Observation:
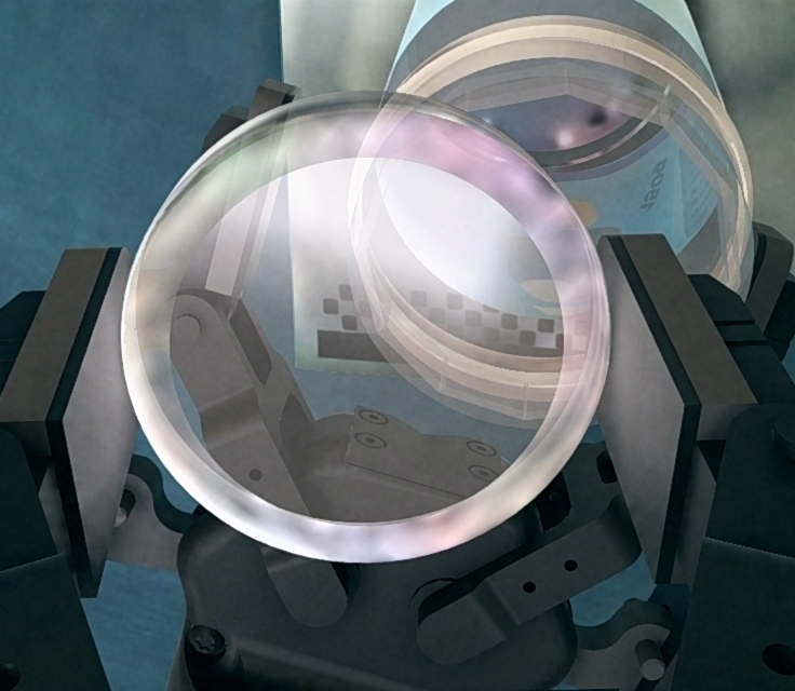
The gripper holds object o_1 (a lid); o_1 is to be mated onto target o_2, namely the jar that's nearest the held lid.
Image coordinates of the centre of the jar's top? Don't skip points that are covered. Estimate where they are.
(543,262)
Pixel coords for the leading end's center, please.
(364,321)
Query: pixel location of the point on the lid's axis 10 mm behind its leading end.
(367,351)
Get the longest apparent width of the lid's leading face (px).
457
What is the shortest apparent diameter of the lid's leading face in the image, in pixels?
430
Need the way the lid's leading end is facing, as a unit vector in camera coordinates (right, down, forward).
[-0.02, -0.35, 0.94]
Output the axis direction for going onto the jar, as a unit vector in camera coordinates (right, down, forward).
[0.15, -0.54, 0.83]
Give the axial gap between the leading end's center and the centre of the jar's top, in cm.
1.50
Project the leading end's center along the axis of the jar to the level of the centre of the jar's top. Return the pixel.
(379,262)
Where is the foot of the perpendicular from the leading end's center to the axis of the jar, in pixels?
(543,323)
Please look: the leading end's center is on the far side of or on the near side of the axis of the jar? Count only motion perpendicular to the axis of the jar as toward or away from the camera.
Far side
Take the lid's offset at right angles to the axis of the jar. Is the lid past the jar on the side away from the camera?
Yes
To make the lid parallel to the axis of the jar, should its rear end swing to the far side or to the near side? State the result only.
Far side
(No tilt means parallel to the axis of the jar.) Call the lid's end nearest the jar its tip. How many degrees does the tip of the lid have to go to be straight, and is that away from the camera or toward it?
13°, toward the camera
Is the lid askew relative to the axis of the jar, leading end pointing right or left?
Left
